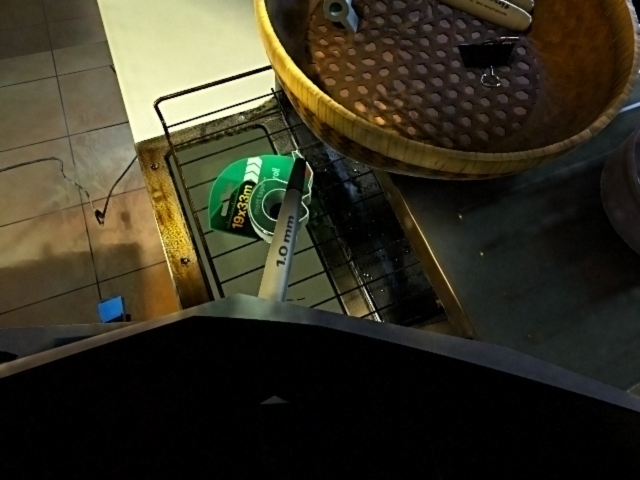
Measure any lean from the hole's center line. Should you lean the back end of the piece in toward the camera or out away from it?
away
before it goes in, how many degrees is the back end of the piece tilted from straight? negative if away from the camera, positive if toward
+10.3°
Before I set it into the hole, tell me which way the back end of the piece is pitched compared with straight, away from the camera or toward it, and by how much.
Toward the camera by 10.3°
